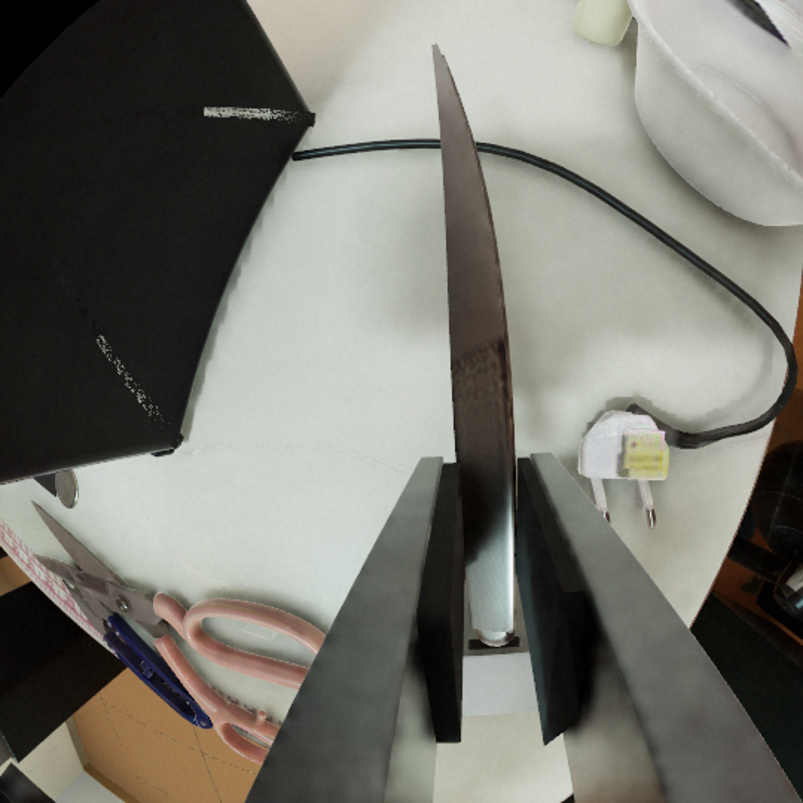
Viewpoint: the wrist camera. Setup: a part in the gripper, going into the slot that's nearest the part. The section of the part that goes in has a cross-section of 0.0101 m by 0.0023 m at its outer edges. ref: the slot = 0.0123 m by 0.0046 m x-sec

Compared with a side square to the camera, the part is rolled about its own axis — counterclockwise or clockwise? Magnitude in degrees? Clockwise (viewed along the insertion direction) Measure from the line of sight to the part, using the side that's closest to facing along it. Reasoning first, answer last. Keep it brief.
Across its leading end, its midline runs from (479, 644) to (509, 647)
Square to the camera, that would run from (478, 646) to (510, 645)
So it's rolled about 17° clockwise
Answer: 17° clockwise
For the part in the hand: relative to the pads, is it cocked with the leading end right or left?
Right
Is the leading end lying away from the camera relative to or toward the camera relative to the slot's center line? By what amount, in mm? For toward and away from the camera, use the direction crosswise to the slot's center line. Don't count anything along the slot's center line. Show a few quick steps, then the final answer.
Leading end at (494, 646), slot at (494, 642)
Gap along the axis ≈ 2.8 mm
Pushed straight in, it lands at (494, 656)
Its miss has a component of 13.2 px toward the camera
Scale that way ≈ 2.44 px/mm
Offset = 13.2 / 2.44 = 5.4 mm
Answer: 5.4 mm toward
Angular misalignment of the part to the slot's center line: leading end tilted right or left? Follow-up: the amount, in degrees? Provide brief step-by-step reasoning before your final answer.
Leading end at (494, 646)
50 mm back along its center line: (479, 409)
If it were straight, that would be at (483, 409)
The difference has a component of 4.0 px left
At about 5.4 px/mm, that's 4.0 / 5.4 = 0.7 mm
Its back end leans asin(0.7 / 50) = 1° that way, so its leading end points right
Answer: 1° right
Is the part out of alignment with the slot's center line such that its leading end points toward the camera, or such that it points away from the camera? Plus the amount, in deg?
1° toward
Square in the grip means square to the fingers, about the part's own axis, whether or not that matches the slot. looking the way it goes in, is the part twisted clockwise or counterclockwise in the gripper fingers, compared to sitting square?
clockwise
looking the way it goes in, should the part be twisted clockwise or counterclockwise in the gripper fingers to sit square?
counterclockwise
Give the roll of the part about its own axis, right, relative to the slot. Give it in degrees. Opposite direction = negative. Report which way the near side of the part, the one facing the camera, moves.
-19
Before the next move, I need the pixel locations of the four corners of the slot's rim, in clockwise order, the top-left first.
(467, 639), (519, 635), (522, 646), (467, 649)
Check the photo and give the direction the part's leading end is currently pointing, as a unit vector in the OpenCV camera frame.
[0.08, 0.99, 0.12]
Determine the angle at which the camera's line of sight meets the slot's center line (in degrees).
56
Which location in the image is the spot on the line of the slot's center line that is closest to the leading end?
(494, 633)
